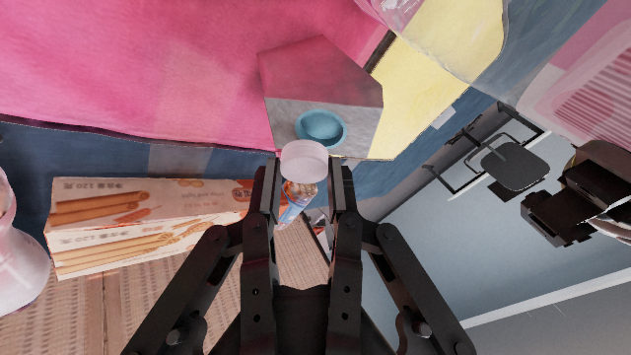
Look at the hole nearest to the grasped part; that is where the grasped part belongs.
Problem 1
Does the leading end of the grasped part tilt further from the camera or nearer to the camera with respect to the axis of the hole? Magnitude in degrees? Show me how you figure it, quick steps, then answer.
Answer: Leading end at [305, 154]
10 mm back along its center line: [304, 166]
If it were straight, that would be at [302, 166]
The difference has a component of 0.5 px further from the camera
At about 0.88 px/mm, that's 0.5 / 0.88 = 0.6 mm
Its tail end leans asin(0.6 / 10) = 3° that way, so its leading end points nearer to the camera
Final answer: nearer, 3°
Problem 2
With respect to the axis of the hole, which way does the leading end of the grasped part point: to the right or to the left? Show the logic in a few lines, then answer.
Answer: Leading end at [305, 154]
10 mm back along its center line: [304, 166]
If it were straight, that would be at [302, 166]
The difference has a component of 2.1 px to the right
At about 1.49 px/mm, that's 2.1 / 1.49 = 1.4 mm
Its tail end leans asin(1.4 / 10) = 8° that way, so its leading end points to the left
Final answer: left
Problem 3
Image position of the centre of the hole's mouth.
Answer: [320, 131]
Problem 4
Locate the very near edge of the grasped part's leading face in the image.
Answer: [307, 139]
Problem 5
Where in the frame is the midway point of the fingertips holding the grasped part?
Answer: [304, 172]
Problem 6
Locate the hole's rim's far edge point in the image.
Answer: [316, 146]
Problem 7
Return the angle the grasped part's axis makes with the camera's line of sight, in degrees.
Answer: 54°
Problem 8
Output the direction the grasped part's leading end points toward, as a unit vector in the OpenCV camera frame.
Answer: [0.01, -0.87, 0.50]
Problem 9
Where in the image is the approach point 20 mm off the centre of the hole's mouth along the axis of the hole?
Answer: [316, 151]
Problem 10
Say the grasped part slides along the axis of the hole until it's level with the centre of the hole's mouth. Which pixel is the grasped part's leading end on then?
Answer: [310, 131]
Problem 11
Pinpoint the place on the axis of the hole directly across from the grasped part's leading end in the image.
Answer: [316, 154]
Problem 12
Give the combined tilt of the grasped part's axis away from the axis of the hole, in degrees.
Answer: 9°
